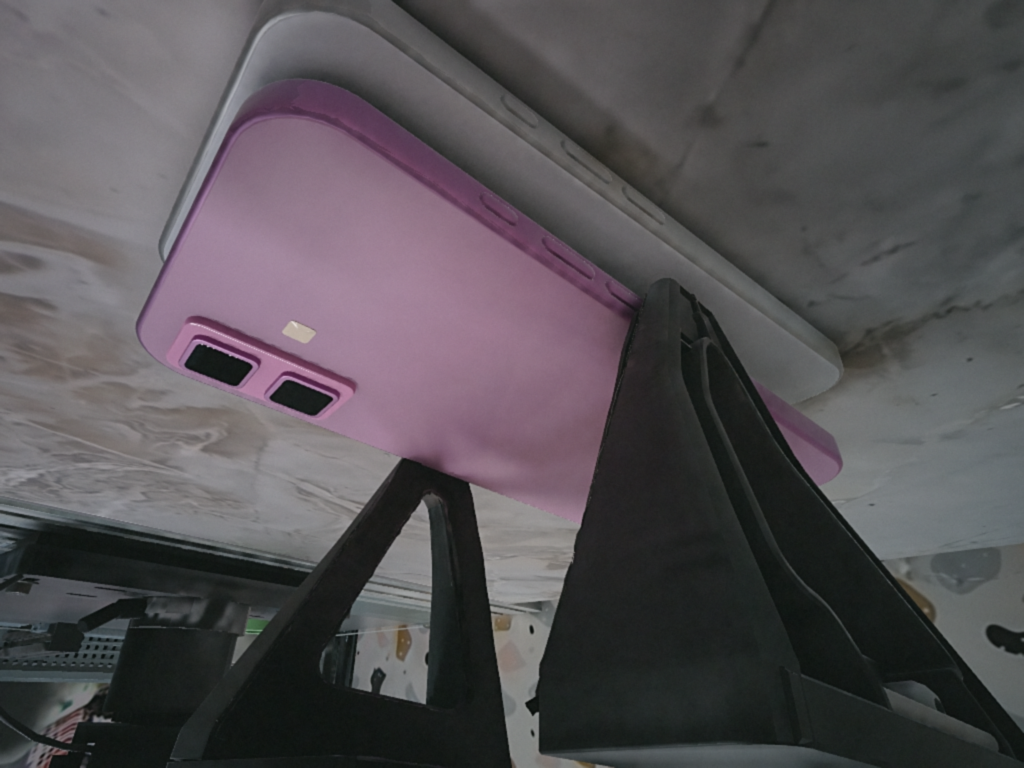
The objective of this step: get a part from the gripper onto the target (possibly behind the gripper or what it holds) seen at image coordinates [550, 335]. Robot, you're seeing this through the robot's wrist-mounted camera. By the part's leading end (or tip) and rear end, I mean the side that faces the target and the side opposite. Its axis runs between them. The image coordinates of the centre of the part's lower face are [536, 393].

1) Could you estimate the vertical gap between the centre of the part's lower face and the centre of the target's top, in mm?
11.1
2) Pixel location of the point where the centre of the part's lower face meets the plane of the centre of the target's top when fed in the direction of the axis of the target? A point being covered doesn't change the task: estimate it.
[535, 351]
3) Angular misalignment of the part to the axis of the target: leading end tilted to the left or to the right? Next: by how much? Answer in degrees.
1 deg right
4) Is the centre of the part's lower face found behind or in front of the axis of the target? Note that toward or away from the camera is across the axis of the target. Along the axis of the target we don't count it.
Behind
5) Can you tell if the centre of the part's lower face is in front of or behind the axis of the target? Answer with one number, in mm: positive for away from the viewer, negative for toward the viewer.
6.2
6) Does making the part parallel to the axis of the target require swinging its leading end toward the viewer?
Yes
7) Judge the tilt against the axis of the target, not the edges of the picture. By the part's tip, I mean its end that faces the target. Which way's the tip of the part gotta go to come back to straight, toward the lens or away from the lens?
Toward
